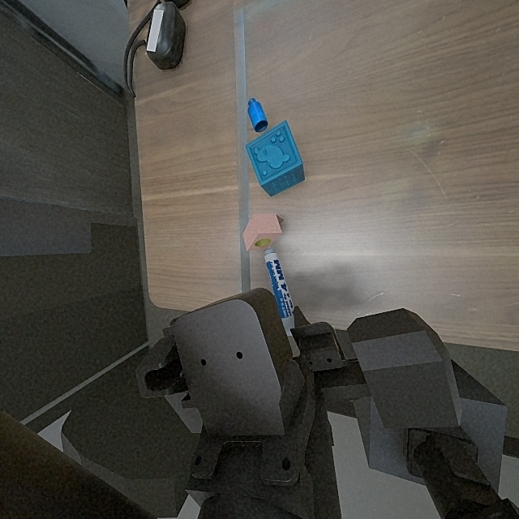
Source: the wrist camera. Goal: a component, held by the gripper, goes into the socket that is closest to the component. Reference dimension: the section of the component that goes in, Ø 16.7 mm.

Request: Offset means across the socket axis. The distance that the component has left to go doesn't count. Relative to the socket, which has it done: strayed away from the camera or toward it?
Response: away
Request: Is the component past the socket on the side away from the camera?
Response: Yes
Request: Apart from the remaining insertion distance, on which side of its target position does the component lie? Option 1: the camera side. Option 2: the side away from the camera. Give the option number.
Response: 2
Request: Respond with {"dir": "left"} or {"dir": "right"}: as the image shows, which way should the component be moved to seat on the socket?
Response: {"dir": "left"}
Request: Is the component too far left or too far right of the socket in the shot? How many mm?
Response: Right, 5 mm
